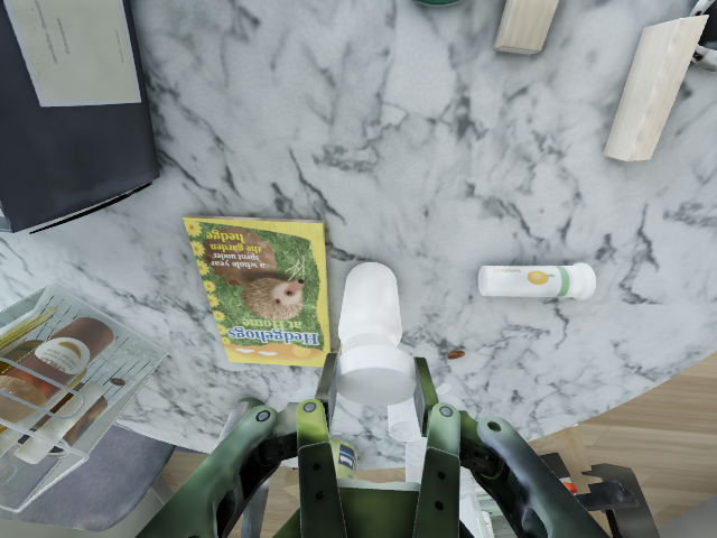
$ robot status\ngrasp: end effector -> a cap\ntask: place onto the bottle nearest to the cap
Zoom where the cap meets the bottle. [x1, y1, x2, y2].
[280, 280, 460, 460]
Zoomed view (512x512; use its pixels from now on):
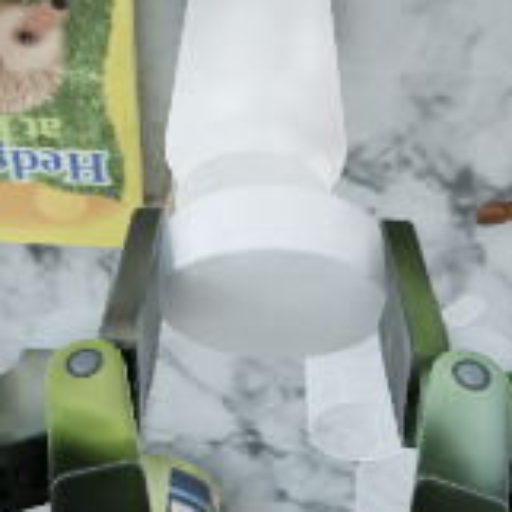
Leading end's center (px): (272, 249)
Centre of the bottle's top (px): (253, 207)
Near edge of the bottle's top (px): (253, 149)
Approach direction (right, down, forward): [0.05, -0.52, 0.85]
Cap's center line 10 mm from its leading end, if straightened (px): (272, 290)
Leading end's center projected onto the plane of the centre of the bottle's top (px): (272, 136)
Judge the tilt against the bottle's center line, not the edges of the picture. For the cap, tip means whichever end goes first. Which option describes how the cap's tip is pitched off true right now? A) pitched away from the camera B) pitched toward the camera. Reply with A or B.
B
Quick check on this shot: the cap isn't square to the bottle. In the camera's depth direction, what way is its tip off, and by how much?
Toward the camera, 10°
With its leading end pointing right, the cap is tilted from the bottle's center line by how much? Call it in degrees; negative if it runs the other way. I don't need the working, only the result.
0
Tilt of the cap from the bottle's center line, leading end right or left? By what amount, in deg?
0 deg
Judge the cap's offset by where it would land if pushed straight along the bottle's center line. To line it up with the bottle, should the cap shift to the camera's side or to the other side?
the other side
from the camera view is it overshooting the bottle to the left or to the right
to the right
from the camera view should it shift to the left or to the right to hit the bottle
to the left
